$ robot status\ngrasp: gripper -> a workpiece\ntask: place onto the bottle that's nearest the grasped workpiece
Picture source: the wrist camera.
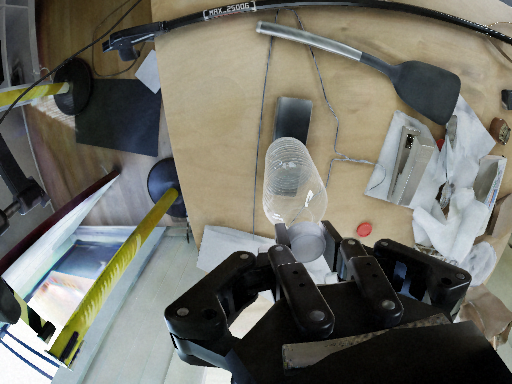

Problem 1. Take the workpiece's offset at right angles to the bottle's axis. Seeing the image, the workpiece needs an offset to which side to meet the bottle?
The left
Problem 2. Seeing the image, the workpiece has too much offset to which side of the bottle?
The right
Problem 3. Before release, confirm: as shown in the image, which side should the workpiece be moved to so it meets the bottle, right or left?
Left
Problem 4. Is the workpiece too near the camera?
Yes
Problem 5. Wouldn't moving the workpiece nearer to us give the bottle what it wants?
No
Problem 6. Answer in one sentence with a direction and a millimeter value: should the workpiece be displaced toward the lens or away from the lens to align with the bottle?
It should be displaced 7.1 mm away from the lens.
